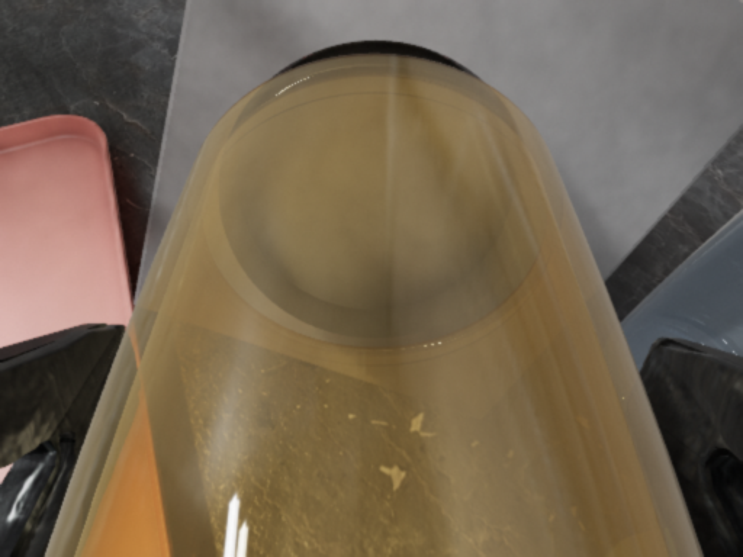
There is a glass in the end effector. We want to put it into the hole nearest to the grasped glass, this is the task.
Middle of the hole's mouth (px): (374,219)
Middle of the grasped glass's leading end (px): (373,246)
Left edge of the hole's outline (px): (221,218)
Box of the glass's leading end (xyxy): [189, 50, 559, 351]
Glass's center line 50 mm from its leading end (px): (374,457)
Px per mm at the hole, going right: 3.6
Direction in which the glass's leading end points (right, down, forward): [0.00, -0.70, 0.72]
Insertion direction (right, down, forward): [0.01, -0.52, 0.85]
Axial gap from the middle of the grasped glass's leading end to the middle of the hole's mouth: 17.8 mm
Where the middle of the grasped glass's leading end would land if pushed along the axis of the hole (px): (373,217)
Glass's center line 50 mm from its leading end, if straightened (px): (372,415)
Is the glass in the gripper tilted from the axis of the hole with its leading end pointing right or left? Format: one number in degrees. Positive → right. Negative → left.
0
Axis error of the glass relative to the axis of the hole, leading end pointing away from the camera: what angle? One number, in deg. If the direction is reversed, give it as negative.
-13
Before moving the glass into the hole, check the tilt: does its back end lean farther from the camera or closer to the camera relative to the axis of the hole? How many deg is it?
Farther, 13°
